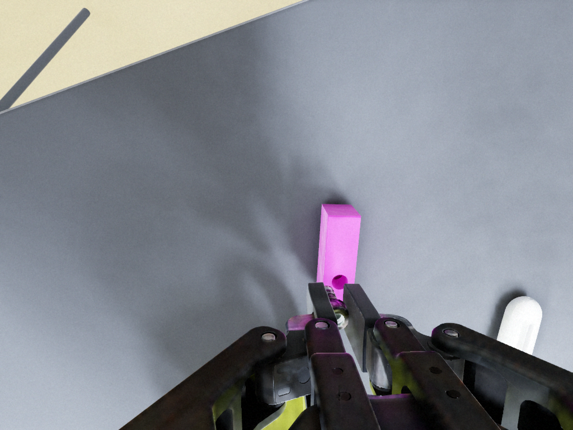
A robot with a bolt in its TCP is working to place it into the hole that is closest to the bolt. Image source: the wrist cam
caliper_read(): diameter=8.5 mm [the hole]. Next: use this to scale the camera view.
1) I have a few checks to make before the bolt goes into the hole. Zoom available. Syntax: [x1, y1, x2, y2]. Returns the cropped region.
[280, 240, 380, 340]
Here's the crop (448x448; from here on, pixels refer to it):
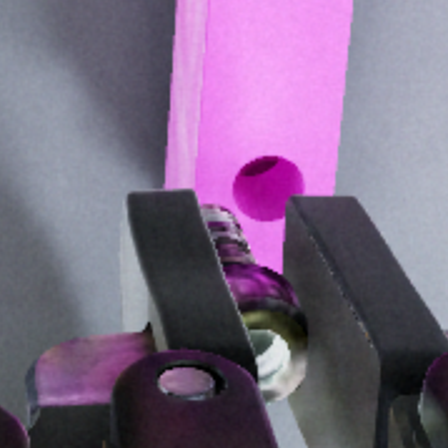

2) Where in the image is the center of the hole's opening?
(268, 188)

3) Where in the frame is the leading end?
(206, 234)

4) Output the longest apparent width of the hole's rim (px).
74 px

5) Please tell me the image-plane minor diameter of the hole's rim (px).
65 px

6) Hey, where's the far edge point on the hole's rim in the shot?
(279, 219)

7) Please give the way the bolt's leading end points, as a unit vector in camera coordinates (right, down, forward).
[-0.09, -0.30, 0.95]

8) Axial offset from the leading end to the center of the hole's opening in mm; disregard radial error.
5.1 mm

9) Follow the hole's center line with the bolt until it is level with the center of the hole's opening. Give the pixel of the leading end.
(200, 212)

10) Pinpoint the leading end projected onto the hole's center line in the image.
(277, 209)

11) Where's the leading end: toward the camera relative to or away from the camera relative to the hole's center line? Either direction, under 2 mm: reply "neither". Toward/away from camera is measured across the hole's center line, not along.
neither

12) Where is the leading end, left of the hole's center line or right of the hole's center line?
Left
